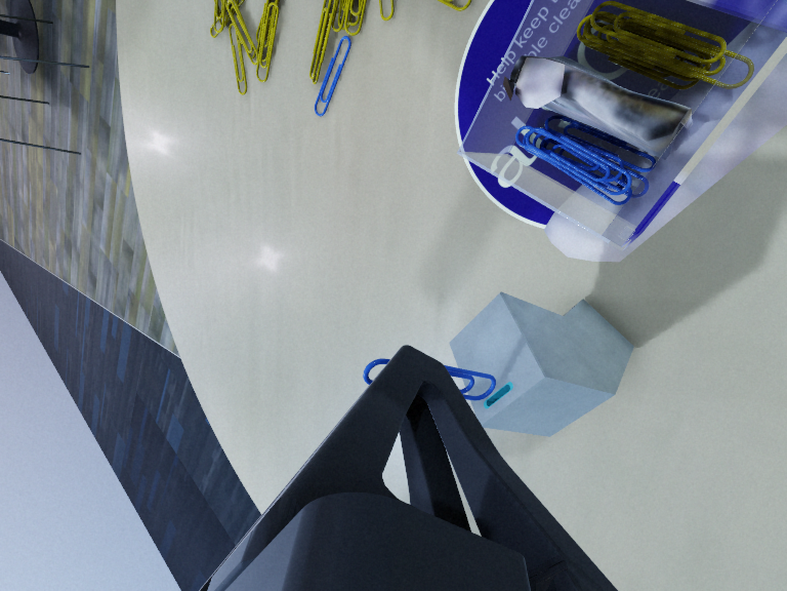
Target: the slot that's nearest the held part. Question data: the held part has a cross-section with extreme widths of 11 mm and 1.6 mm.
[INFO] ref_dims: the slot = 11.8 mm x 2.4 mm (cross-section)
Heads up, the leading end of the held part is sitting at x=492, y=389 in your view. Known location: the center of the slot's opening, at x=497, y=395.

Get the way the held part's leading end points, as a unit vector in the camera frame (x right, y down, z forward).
[0.82, 0.24, 0.52]
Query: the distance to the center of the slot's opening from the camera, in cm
14.7 cm
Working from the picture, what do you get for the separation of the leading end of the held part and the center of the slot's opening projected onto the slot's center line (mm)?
2.0
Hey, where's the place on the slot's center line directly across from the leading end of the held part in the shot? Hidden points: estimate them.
x=493, y=394
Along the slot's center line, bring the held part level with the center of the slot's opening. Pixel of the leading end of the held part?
x=497, y=390
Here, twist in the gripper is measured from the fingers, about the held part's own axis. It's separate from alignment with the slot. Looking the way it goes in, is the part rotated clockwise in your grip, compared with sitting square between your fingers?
No
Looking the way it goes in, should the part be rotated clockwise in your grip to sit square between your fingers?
Yes
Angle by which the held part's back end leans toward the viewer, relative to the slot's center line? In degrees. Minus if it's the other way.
1
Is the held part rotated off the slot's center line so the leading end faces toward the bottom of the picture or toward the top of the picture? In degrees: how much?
2° up
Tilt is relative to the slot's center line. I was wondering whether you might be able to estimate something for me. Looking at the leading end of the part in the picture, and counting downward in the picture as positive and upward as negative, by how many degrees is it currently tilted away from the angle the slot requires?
-2°
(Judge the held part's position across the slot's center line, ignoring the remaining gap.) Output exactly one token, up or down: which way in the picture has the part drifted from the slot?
up
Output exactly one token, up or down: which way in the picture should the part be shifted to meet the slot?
down
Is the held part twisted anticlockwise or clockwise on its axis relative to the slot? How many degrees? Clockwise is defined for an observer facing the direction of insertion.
17° anticlockwise
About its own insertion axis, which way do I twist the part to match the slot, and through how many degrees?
Clockwise, through 17 degrees.
